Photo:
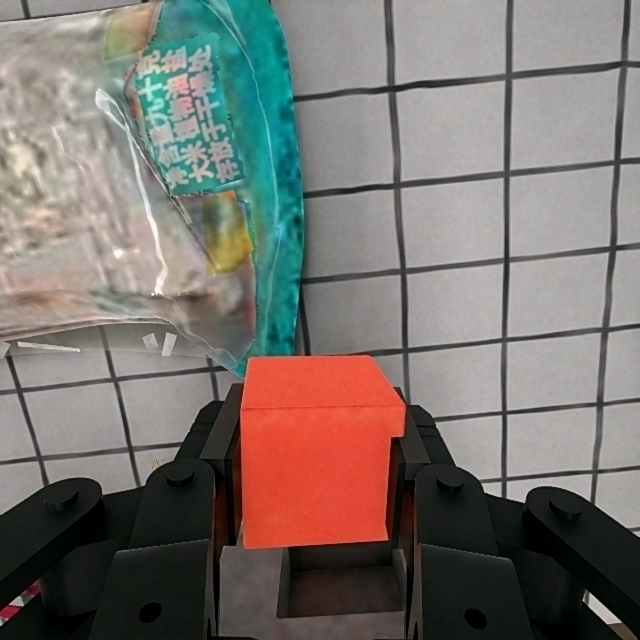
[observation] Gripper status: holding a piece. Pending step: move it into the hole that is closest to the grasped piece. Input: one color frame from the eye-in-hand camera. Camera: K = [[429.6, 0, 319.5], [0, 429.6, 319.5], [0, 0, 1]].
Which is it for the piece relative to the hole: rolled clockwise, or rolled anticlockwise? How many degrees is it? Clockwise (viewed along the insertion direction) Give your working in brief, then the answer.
Across its leading end, its midline runs from (247, 501) to (378, 495)
Matched to the hole, that would run from (247, 497) to (380, 499)
So it's rolled about 6° anticlockwise
=> 6° anticlockwise
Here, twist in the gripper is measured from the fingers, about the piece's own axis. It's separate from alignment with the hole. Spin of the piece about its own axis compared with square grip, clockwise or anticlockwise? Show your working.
Across its leading end, its midline runs from (247, 501) to (378, 495)
Square in the fingers, that would run from (247, 497) to (380, 499)
So it's rolled about 6° anticlockwise
=> anticlockwise
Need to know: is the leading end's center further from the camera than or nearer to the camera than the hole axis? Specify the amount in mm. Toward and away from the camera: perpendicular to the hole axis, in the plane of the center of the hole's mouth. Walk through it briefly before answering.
Leading end at (314, 498), hole at (341, 561)
Gap along the axis ≈ 31.1 mm
Pushed straight in, it lands at (321, 591)
Its miss has a component of 28.4 px nearer to the camera
Scale that way ≈ 2.75 px/mm
Offset = 28.4 / 2.75 = 10.3 mm
=> 10.3 mm nearer
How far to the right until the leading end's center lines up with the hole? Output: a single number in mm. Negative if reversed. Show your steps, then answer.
Leading end at (314, 498), hole at (341, 561)
Gap along the axis ≈ 31.1 mm
Pushed straight in, it lands at (321, 591)
Its miss has a component of 21.5 px to the left
Scale that way ≈ 3.33 px/mm
Offset = 21.5 / 3.33 = 6.5 mm
=> 6.5
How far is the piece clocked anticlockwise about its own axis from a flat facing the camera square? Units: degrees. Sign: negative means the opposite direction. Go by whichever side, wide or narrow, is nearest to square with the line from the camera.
6
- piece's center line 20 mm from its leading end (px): (315, 431)
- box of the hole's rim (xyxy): [275, 516, 414, 618]
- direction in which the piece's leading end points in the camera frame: [-0.02, 0.97, 0.23]
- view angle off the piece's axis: 54°
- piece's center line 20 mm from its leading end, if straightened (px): (308, 431)
